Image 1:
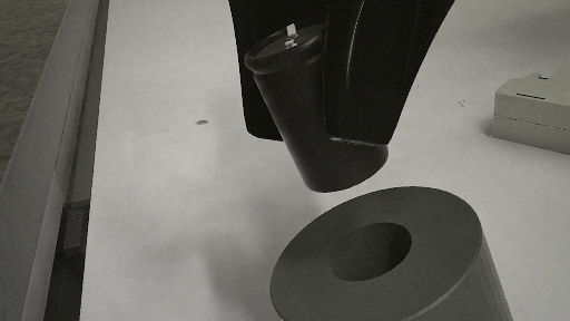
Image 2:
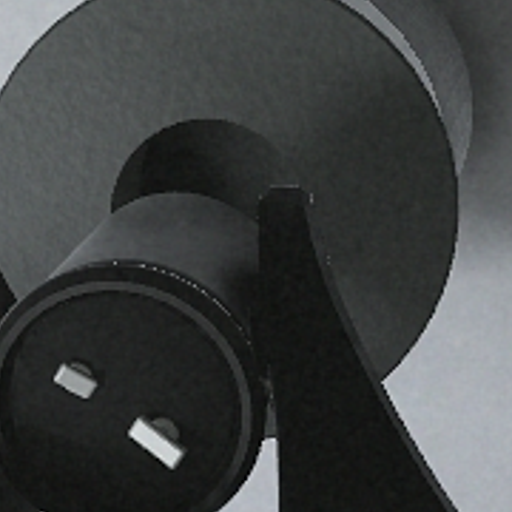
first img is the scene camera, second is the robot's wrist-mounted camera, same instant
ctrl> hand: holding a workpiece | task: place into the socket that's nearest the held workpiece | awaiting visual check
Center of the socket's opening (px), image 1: (369, 250)
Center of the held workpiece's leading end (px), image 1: (346, 167)
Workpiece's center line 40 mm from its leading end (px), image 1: (295, 49)
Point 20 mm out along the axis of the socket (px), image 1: (346, 201)
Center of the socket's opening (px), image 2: (206, 216)
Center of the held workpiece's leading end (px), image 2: (181, 297)
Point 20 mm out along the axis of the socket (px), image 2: (188, 245)
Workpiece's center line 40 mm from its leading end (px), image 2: (124, 397)
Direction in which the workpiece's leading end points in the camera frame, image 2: [0.23, -0.26, 0.94]
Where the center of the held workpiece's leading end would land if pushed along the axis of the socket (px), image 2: (208, 246)
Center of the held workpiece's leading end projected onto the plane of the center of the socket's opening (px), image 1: (378, 241)
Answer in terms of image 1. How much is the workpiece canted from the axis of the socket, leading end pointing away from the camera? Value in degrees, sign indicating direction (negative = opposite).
0
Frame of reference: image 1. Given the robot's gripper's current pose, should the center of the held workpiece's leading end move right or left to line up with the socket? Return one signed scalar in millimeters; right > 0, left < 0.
-4.1
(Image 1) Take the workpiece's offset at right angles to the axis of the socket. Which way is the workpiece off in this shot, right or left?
It's off to the right.
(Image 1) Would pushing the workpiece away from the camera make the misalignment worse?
Yes
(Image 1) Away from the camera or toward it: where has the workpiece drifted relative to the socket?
Away from it
